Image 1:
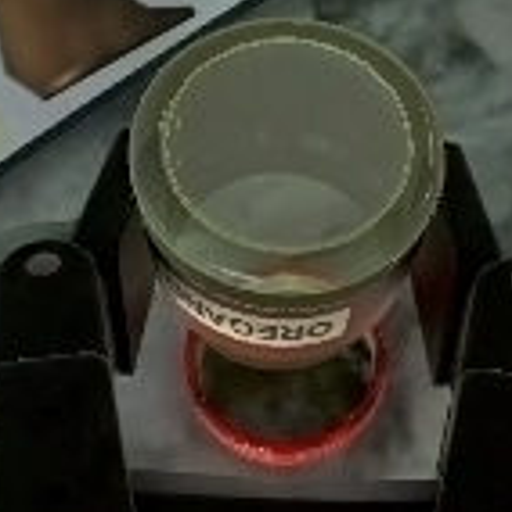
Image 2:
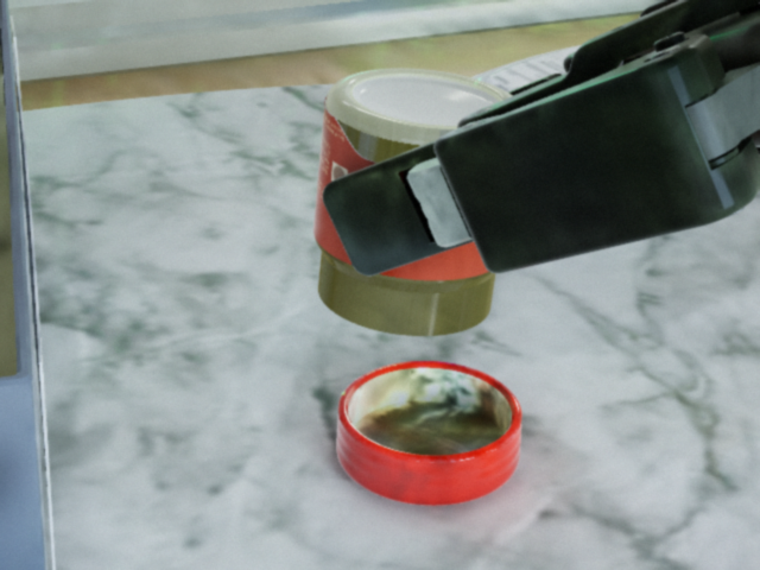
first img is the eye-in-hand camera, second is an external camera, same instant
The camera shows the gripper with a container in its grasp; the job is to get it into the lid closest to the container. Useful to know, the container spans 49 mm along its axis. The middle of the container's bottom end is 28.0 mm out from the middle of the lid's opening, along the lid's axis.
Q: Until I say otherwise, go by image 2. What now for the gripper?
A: Swing the container's tail end 4.4° left and 2.7° towards the camera, pivoting on its bottom. Move the container 7 mm right and 3 mm towards the camera. Then guide it straight in.
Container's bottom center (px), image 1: (278, 267)
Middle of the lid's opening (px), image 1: (284, 353)
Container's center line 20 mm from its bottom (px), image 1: (281, 222)
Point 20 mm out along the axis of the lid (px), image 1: (280, 320)
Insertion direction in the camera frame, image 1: [0.04, 0.47, 0.88]
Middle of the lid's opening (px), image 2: (430, 407)
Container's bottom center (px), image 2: (404, 295)
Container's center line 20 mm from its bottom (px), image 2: (414, 216)
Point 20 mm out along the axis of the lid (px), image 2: (433, 334)
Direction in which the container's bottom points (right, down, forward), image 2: [-0.10, 0.90, 0.43]
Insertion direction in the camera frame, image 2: [-0.02, 0.88, 0.47]
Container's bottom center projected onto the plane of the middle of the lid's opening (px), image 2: (400, 398)
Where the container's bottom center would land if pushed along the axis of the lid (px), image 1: (285, 320)
